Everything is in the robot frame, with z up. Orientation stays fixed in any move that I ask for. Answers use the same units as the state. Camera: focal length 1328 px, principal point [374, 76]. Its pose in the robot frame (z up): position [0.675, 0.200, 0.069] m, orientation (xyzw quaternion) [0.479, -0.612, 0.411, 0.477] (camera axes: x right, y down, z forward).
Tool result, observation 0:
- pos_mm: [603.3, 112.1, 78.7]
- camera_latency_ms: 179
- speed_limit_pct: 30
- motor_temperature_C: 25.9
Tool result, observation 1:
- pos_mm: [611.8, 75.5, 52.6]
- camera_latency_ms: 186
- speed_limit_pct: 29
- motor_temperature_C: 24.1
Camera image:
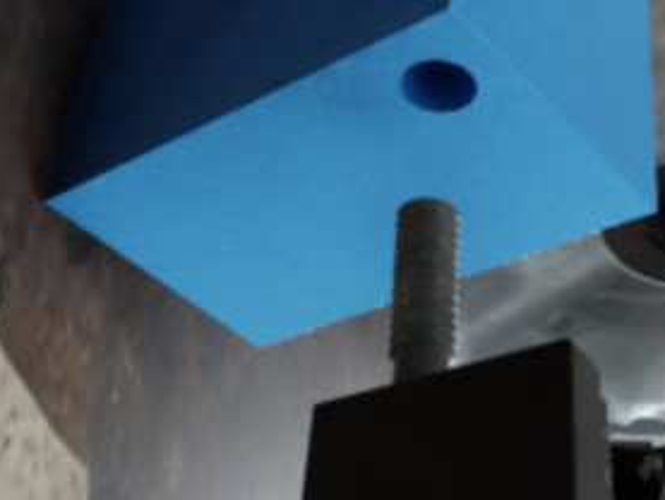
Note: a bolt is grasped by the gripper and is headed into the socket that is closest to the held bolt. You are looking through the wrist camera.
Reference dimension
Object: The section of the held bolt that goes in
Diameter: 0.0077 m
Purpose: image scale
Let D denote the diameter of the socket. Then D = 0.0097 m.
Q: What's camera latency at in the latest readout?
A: 186 ms
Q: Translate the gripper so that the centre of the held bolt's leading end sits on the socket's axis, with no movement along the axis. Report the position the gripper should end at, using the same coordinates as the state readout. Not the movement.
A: [618.7, 80.5, 54.1]
